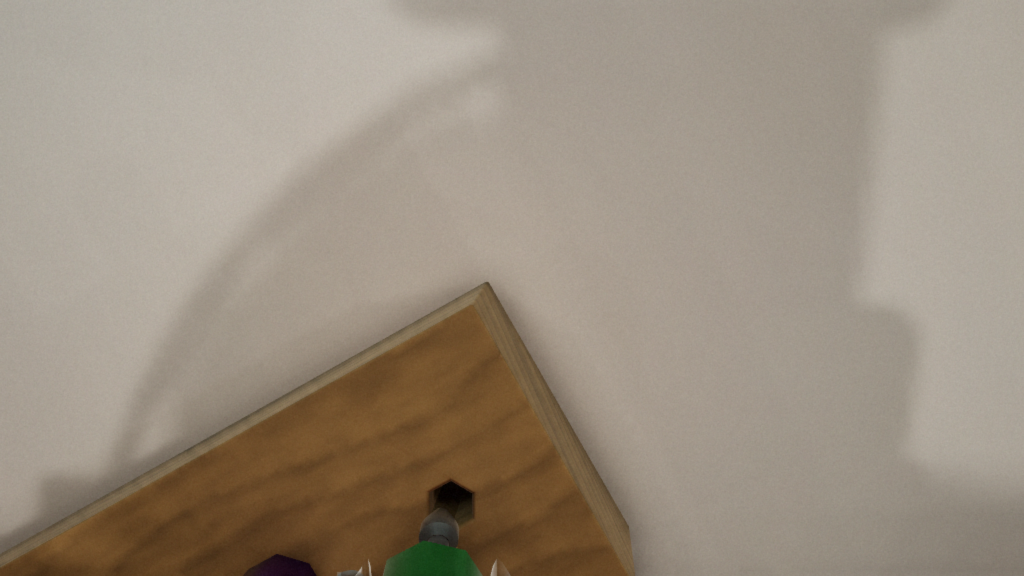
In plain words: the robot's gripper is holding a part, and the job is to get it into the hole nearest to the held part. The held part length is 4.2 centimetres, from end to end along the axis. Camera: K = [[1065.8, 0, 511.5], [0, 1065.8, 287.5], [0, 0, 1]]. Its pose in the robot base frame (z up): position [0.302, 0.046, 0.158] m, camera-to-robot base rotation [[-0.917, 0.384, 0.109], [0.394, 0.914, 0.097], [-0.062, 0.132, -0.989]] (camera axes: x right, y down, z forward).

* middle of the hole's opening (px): [450, 505]
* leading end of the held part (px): [441, 513]
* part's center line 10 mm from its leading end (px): [436, 557]
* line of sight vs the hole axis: 20 degrees
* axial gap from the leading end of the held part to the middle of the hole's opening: 11.0 mm
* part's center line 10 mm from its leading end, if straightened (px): [430, 543]
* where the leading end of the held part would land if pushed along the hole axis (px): [452, 484]
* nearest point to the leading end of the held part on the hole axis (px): [439, 535]
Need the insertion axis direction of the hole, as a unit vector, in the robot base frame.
[0.00, 0.00, -1.00]
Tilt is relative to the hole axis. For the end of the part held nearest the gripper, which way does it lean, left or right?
right
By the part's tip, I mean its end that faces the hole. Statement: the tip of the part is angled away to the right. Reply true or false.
false
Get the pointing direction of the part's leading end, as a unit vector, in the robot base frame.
[-0.01, -0.18, -0.98]
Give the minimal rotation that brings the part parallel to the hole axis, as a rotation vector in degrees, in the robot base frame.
[10, -1, 0]
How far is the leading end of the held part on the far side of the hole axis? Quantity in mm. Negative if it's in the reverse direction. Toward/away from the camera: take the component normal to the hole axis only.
-2.8
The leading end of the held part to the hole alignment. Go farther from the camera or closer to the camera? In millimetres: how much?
farther, 2.8 mm
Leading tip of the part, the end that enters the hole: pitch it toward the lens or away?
Away
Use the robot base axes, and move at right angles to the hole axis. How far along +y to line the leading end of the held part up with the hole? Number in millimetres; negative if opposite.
2.6
